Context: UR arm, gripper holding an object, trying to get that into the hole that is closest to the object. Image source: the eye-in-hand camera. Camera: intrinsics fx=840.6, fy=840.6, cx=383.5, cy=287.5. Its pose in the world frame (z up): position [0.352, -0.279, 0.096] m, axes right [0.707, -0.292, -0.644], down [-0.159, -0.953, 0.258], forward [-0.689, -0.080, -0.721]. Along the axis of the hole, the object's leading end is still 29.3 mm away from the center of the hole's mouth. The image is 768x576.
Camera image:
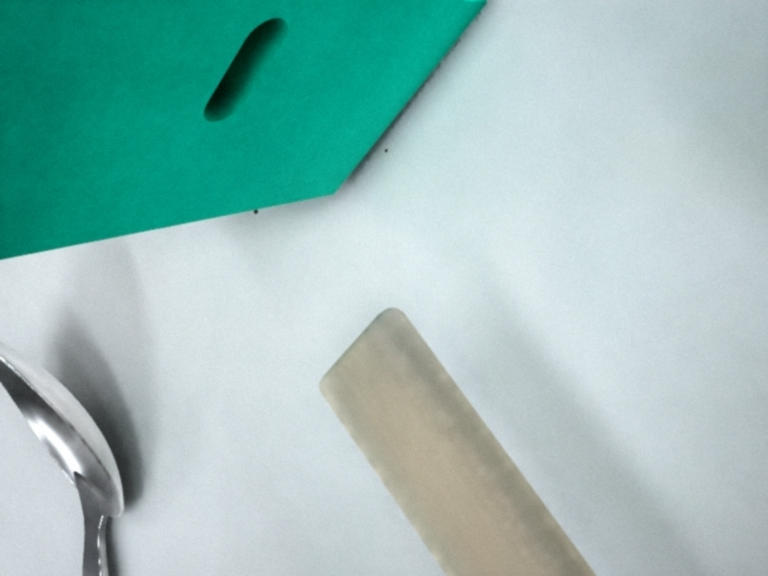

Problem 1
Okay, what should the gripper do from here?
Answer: Tilt the object's back end 4° away from the camera, pivoting on its leading end. Move the object 7.3 mm right and 4.6 mm towards the camera. Then push it straight in.
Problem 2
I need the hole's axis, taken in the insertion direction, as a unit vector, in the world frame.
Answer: [-0.44, 0.90, 0.00]
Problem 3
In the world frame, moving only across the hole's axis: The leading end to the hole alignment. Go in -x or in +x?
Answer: +x
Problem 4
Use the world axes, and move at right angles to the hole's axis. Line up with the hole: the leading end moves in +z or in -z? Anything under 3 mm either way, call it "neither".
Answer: neither
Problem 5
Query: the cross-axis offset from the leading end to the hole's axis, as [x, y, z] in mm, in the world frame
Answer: [7.6, 3.7, -1.7]
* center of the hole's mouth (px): (245, 72)
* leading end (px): (354, 344)
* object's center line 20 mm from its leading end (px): (472, 512)
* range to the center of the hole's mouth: 9.2 cm
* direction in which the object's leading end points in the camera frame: [-0.57, -0.77, 0.29]
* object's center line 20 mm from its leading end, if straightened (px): (472, 511)
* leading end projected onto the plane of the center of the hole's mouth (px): (202, 130)
